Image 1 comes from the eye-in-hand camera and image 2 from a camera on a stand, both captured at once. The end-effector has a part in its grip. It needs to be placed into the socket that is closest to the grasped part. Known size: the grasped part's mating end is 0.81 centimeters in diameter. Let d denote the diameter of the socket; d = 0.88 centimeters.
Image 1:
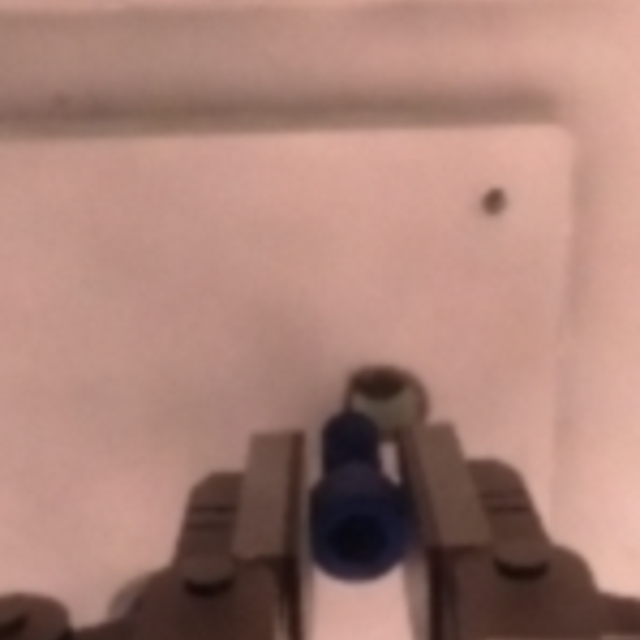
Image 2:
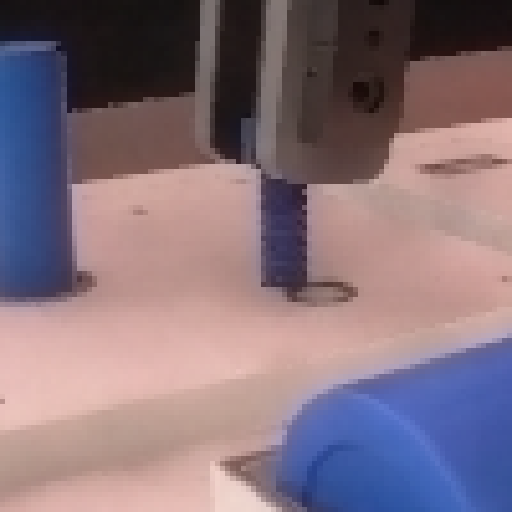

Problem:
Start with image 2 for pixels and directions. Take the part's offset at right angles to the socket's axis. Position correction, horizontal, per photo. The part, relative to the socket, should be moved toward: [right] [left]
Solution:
Right

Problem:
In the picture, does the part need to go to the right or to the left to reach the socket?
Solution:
It needs to go to the right.

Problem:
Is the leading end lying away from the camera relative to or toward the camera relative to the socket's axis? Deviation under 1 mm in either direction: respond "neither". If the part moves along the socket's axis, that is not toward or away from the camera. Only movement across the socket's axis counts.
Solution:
away

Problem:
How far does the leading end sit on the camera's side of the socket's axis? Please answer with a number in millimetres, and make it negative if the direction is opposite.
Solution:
-2.0
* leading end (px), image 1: (349, 434)
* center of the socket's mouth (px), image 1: (383, 405)
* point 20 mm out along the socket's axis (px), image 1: (393, 478)
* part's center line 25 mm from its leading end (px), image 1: (356, 527)
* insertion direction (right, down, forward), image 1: [0.00, -0.46, 0.89]
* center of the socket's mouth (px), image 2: (320, 291)
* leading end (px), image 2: (283, 282)
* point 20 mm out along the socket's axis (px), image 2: (318, 172)
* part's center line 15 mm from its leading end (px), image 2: (283, 193)
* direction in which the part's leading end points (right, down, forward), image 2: [0.01, 0.98, 0.19]
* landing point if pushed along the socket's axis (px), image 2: (284, 289)
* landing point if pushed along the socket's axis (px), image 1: (349, 430)
